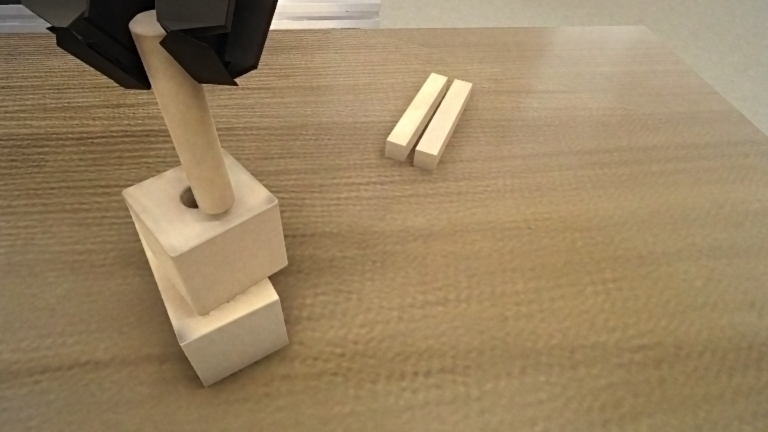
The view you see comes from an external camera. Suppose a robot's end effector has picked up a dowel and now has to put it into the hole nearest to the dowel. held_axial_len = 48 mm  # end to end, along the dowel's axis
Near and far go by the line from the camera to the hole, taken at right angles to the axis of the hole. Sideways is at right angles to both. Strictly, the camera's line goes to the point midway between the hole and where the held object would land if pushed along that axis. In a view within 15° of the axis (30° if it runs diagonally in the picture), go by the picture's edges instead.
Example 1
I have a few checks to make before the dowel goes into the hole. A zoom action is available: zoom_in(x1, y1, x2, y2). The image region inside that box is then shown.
zoom_in(130, 100, 330, 300)
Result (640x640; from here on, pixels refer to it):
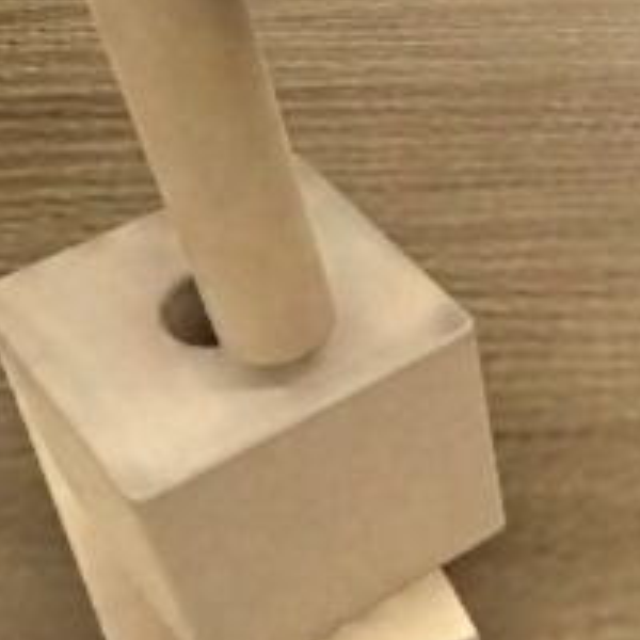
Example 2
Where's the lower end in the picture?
[278, 325]
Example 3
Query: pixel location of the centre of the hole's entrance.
[220, 302]
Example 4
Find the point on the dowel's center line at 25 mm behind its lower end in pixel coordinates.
[194, 73]
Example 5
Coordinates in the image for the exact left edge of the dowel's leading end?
[219, 342]
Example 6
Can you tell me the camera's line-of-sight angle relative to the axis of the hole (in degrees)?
47°
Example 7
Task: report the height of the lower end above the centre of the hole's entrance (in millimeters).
2 mm
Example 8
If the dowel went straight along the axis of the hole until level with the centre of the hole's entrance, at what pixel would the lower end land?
[284, 344]
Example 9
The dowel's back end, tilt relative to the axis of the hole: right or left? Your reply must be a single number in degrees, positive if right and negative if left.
-1
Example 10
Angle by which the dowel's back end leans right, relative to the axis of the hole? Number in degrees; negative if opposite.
-1
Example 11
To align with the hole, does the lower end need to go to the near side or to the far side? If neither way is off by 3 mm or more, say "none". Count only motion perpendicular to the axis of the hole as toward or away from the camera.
far side
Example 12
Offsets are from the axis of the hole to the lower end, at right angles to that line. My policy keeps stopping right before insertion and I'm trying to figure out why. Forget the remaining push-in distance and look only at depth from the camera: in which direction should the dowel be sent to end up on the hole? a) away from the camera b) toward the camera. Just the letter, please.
a
